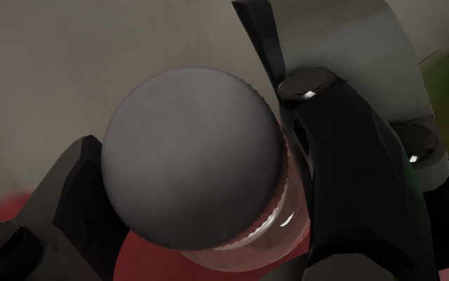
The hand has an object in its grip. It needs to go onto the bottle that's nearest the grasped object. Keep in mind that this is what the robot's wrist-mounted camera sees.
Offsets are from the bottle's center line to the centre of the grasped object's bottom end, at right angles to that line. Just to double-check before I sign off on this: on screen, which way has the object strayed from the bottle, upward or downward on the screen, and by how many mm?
Upward, 1.6 mm
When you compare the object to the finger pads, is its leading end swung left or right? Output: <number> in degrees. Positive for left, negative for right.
0
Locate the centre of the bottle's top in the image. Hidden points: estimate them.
[215, 179]
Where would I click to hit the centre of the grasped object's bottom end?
[205, 163]
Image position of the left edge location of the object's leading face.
[127, 165]
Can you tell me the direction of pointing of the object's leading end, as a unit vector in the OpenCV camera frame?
[0.20, 0.16, 0.97]
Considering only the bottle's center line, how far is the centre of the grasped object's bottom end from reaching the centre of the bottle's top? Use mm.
Can't tell exactly from nearly end-on: about 24 to 39 mm. A side view would settle it.
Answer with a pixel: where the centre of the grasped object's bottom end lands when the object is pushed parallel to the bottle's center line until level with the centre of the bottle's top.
[226, 174]
